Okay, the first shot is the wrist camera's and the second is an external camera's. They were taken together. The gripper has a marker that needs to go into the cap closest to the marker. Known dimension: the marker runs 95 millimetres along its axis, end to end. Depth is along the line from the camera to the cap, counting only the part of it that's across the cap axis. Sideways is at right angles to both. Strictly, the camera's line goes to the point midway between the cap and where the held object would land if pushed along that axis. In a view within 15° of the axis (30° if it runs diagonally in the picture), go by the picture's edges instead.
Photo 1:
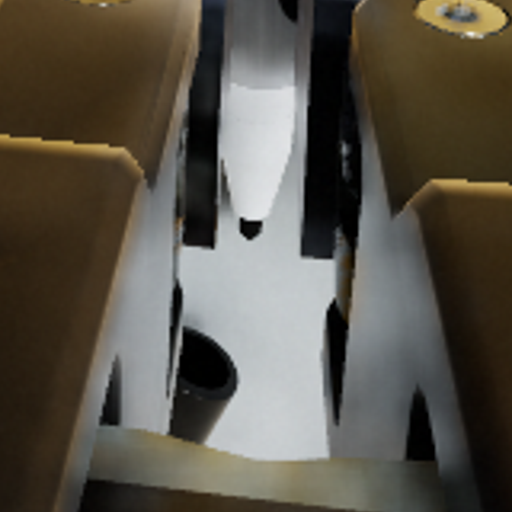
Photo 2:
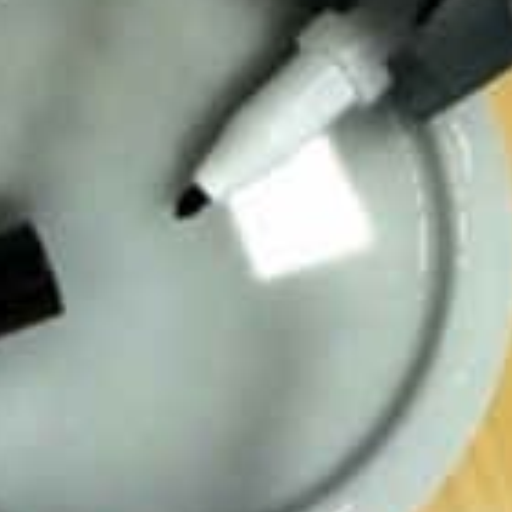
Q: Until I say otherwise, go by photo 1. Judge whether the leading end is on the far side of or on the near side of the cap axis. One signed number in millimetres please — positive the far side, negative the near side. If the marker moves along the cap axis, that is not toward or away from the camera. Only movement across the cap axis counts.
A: 3.4
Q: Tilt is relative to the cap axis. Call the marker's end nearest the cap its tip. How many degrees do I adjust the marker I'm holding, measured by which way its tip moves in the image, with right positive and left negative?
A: -20°
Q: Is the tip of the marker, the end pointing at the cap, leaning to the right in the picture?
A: Yes
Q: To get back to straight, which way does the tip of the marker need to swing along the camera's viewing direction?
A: Toward the camera
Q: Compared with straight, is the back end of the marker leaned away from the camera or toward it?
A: Toward the camera
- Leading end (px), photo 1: (249, 241)
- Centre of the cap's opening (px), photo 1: (196, 360)
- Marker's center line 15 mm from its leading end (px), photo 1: (257, 117)
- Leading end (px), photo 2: (173, 219)
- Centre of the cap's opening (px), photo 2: (48, 265)
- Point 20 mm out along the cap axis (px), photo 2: (243, 192)
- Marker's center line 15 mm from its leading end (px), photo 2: (285, 115)
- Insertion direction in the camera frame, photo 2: [-0.94, 0.35, 0.00]
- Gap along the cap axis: 13.1 mm
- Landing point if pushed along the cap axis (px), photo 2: (50, 265)
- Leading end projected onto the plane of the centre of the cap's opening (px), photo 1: (196, 336)
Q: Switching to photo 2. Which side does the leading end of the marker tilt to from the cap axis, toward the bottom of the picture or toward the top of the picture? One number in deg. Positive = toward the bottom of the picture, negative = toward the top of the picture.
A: 23
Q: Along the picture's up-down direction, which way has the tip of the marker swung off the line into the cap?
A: Downward
